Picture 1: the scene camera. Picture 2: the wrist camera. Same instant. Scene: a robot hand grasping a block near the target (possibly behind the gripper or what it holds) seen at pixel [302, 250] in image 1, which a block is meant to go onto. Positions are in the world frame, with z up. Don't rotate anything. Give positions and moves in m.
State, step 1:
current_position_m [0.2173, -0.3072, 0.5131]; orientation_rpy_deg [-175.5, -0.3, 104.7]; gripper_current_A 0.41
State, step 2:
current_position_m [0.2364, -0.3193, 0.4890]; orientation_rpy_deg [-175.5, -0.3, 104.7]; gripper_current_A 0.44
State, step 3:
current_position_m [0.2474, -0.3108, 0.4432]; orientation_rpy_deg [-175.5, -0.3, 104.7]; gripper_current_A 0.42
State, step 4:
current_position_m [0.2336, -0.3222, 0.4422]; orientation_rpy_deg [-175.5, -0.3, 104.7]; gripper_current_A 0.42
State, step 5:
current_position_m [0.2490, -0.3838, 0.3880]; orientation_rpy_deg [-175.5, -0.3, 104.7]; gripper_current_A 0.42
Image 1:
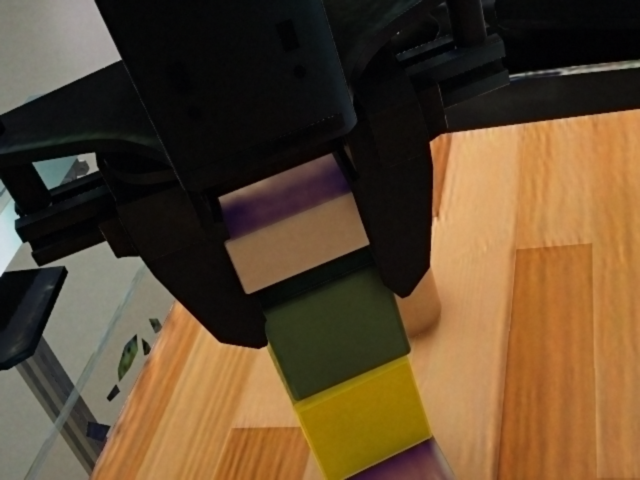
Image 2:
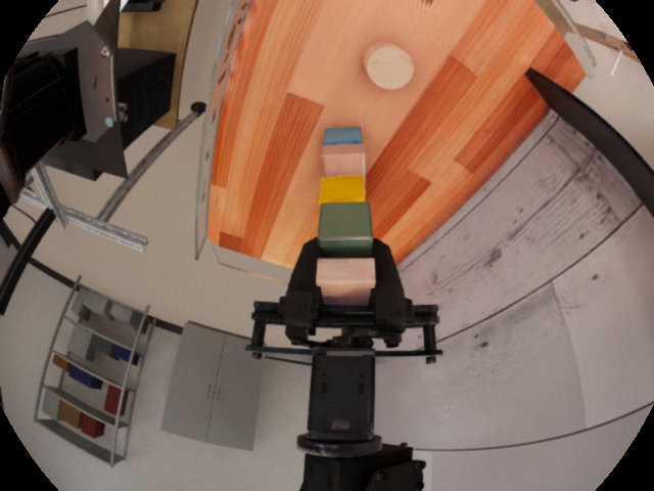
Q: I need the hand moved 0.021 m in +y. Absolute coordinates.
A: [0.2490, -0.3628, 0.3880]

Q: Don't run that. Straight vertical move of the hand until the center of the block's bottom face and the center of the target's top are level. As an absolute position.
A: [0.2490, -0.3838, 0.3795]
